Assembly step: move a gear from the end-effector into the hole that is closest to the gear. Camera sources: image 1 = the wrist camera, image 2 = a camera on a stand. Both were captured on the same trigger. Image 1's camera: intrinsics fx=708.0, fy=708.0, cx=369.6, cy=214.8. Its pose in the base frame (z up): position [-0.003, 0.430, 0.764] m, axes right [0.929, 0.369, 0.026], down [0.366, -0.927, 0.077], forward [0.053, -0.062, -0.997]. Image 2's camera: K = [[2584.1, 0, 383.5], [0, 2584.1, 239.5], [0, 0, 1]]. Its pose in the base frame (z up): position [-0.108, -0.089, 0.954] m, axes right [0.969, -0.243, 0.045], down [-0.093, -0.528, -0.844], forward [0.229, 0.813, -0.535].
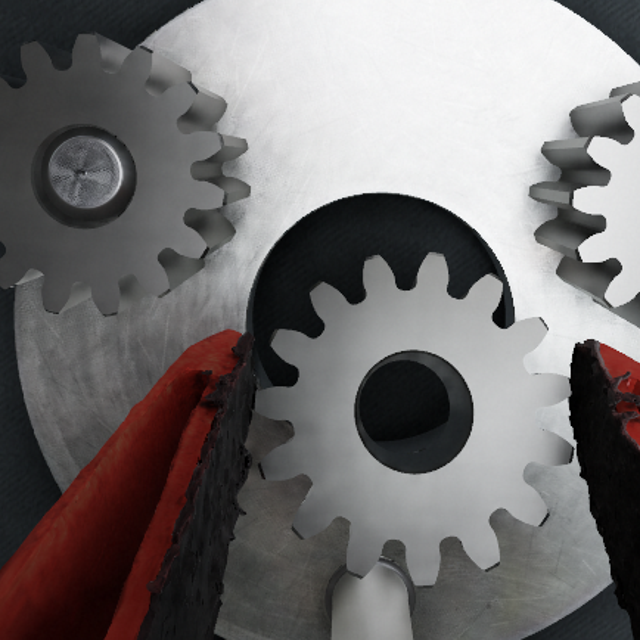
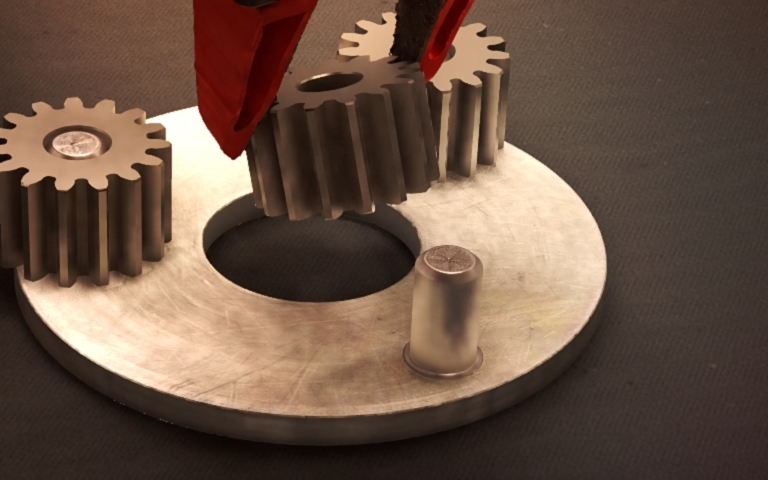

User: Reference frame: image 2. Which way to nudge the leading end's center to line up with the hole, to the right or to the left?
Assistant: Left

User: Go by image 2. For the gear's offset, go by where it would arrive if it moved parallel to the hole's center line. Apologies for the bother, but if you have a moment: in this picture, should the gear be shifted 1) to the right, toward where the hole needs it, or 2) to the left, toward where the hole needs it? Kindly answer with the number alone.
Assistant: 2

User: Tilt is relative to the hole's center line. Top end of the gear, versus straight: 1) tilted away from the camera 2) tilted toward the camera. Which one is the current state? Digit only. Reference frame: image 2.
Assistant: 1

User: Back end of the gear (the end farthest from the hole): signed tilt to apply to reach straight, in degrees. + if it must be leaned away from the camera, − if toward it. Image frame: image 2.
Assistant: -14.2°

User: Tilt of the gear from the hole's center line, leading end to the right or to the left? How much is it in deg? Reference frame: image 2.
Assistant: Right, 11.6°

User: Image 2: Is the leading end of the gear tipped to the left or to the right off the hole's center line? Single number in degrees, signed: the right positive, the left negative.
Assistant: 11.6

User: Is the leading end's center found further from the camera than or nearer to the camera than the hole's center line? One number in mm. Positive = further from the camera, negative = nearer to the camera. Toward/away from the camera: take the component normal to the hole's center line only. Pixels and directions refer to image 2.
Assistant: -5.5
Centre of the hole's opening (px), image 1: (381, 327)
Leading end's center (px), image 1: (404, 406)
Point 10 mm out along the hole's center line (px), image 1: (383, 340)
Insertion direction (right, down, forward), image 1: [-0.03, -0.08, 1.00]
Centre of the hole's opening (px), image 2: (311, 241)
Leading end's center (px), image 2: (347, 189)
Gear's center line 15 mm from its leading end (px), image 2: (337, 126)
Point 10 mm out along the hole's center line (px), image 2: (313, 204)
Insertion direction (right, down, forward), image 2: [-0.04, 0.84, 0.53]
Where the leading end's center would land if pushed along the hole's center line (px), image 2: (344, 255)
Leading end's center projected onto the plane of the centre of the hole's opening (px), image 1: (397, 374)
